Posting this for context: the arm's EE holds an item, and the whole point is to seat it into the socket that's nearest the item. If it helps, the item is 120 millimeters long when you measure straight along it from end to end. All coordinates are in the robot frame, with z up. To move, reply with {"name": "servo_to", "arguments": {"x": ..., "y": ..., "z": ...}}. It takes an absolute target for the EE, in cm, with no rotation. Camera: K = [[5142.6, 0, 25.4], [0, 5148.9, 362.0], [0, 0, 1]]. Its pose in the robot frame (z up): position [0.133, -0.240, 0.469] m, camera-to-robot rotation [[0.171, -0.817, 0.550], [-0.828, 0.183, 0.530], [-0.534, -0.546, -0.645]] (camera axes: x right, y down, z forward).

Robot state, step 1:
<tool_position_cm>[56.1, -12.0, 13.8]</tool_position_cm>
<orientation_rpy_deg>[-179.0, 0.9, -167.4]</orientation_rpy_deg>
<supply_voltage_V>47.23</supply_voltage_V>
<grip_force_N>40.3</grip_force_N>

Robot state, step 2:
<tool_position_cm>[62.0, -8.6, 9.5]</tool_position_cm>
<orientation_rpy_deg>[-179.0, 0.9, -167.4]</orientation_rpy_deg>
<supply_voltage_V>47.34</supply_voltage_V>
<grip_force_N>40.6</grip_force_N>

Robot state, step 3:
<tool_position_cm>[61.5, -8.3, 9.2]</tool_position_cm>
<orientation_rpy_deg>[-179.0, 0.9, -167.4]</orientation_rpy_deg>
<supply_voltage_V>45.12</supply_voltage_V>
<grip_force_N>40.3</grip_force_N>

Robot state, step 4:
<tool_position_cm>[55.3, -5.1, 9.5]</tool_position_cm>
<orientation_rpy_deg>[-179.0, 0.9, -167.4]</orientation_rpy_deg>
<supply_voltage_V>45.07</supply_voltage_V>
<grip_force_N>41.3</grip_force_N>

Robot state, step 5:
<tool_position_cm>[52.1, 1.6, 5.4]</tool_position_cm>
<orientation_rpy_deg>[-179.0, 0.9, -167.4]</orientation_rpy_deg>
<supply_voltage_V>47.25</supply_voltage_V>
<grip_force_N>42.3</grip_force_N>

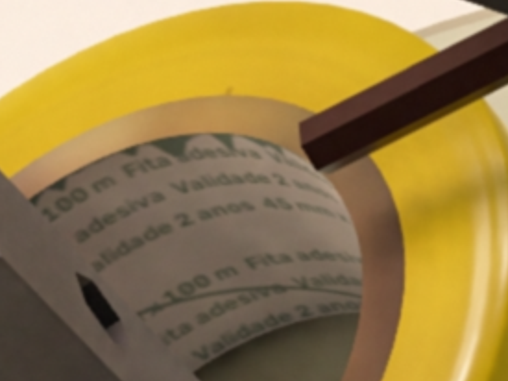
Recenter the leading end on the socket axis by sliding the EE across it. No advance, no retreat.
{"name": "servo_to", "arguments": {"x": 51.9, "y": 1.5, "z": 5.2}}
